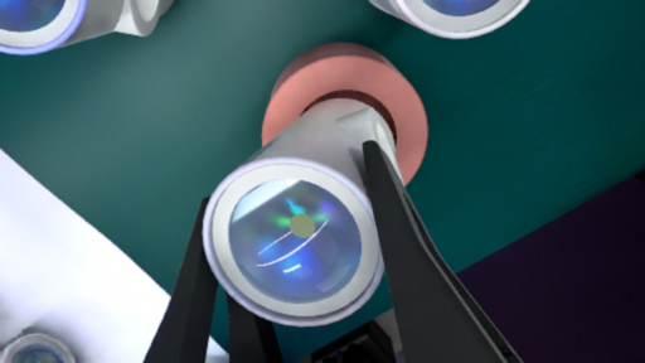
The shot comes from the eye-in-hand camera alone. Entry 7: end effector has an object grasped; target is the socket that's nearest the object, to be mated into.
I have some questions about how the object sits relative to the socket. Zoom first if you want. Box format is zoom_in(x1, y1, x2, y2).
zoom_in(180, 0, 540, 360)
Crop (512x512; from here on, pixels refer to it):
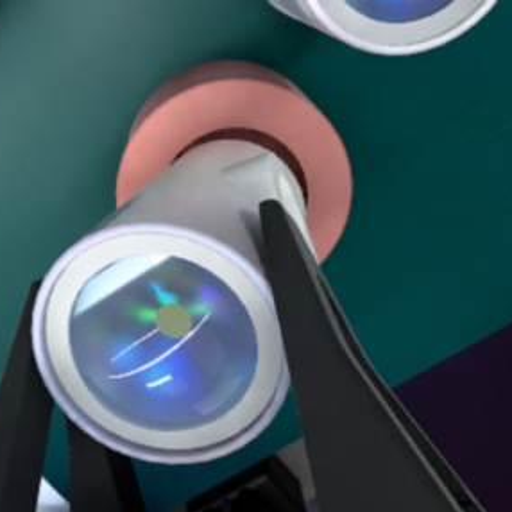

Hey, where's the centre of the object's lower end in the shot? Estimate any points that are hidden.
(230, 213)

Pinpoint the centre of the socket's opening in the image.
(234, 200)

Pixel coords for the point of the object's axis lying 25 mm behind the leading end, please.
(218, 235)

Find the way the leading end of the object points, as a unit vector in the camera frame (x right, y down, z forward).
[0.18, -0.33, 0.93]

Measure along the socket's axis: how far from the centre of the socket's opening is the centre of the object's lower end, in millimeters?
6 mm

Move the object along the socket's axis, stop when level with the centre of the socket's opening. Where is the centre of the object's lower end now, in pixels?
(229, 206)

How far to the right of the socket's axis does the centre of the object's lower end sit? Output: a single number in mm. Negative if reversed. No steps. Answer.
-2

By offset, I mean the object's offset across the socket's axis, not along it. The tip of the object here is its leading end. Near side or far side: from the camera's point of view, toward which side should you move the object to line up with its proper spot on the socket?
Near side

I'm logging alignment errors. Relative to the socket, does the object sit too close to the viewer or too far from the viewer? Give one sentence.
It sits too far from the viewer.

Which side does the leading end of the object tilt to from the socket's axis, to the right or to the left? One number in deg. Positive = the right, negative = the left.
10

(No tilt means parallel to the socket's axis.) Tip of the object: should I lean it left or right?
Left.

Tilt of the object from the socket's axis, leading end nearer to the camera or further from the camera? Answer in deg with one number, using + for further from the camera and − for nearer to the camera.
9

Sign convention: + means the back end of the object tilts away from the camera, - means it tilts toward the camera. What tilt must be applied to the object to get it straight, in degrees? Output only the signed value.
+9
